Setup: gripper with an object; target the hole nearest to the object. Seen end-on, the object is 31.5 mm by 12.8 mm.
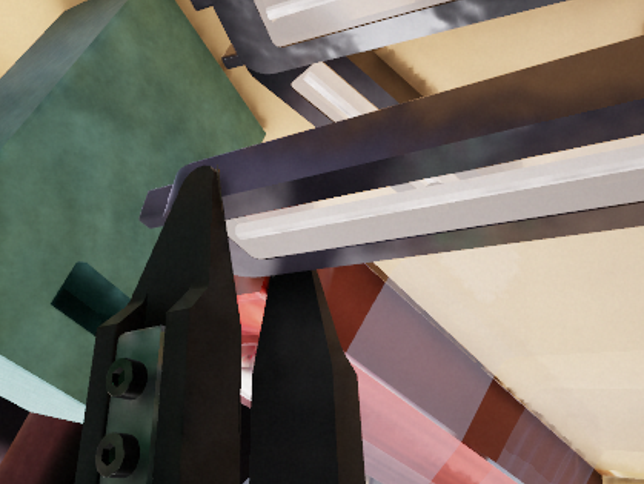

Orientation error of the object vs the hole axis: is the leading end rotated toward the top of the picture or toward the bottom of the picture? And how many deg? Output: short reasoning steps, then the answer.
Leading end at [176, 231]
50 mm back along its center line: [366, 192]
If it were straight, that would be at [364, 216]
The difference has a component of 24.9 px toward the top of the picture
At about 5.14 px/mm, that's 24.9 / 5.14 = 4.8 mm
Its rear end leans asin(4.8 / 50) = 6° that way, so its leading end points toward the bottom of the picture
=> down, 6 degrees

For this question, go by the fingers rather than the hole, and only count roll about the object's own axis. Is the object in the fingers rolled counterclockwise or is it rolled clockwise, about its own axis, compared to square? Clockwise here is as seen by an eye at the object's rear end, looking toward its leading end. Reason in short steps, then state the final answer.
Across its leading end, its midline runs from [171, 246] to [180, 216]
Square in the fingers, that would run from [173, 247] to [178, 215]
So it's rolled about 8° clockwise
=> clockwise

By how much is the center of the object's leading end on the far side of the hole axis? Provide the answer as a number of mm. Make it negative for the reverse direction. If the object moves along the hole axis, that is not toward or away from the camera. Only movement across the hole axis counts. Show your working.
Leading end at [176, 231], hole at [108, 313]
Gap along the axis ≈ 29.6 mm
Pushed straight in, it lands at [97, 237]
Its miss has a component of 12.6 px to the near side
Scale that way ≈ 3.05 px/mm
Offset = 12.6 / 3.05 = 4.1 mm
=> -4.1

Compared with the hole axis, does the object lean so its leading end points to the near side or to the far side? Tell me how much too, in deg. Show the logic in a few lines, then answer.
If it were straight, the object would be seen about 45° from end-on
It's seen about 48° from end-on
Its rear end leans 48 - 45 = 3° to the far side, so its leading end points to the near side
=> near side, 3 degrees

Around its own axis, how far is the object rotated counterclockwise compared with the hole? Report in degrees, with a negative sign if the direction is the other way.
7

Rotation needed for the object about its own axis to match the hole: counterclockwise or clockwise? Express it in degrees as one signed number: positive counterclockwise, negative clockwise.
-7
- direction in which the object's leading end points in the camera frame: [-0.84, 0.18, 0.50]
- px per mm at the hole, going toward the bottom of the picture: 3.7
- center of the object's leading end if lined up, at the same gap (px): [187, 316]
